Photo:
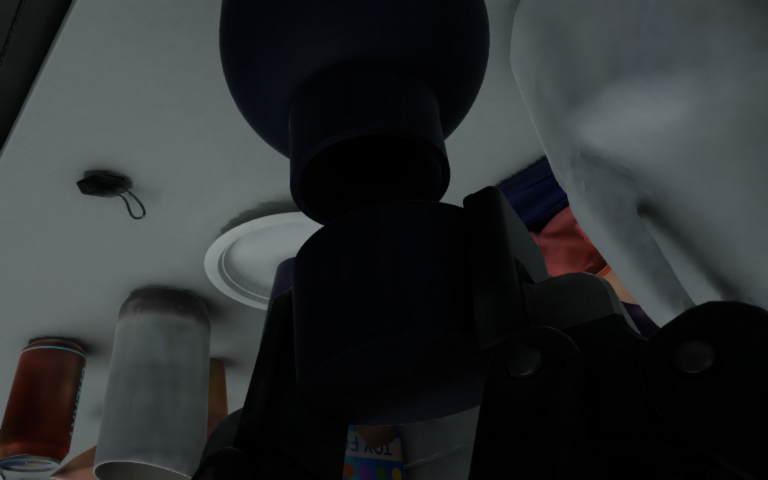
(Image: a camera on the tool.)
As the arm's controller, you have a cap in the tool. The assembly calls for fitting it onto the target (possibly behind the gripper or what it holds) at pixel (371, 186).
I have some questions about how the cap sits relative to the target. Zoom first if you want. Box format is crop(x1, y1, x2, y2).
crop(140, 0, 580, 440)
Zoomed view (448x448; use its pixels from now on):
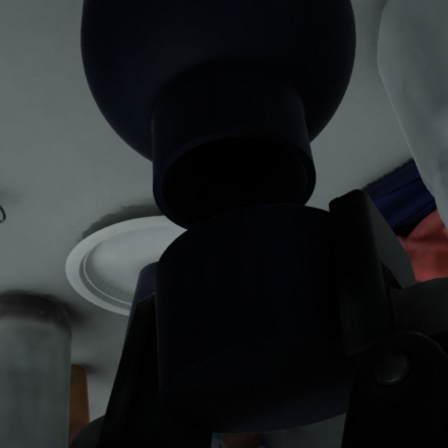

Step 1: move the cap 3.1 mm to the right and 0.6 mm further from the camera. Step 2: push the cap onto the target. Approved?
No. That move goes the wrong way. Swing the cap's tail end 2.1° to the left, pivoting on its leading end. Move the cap 3.1 mm to the left and 0.6 mm further from the camera. Then guide it straight on.

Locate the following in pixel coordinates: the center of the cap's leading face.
[259, 269]

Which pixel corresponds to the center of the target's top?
[235, 189]

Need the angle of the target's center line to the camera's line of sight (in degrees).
50.8°

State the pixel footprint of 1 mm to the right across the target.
4.5

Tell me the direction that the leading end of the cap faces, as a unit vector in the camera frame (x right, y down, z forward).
[-0.13, -0.80, 0.58]

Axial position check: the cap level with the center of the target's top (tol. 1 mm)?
No

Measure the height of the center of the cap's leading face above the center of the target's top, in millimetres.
21.9 mm

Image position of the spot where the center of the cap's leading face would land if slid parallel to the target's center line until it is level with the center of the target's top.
[249, 186]
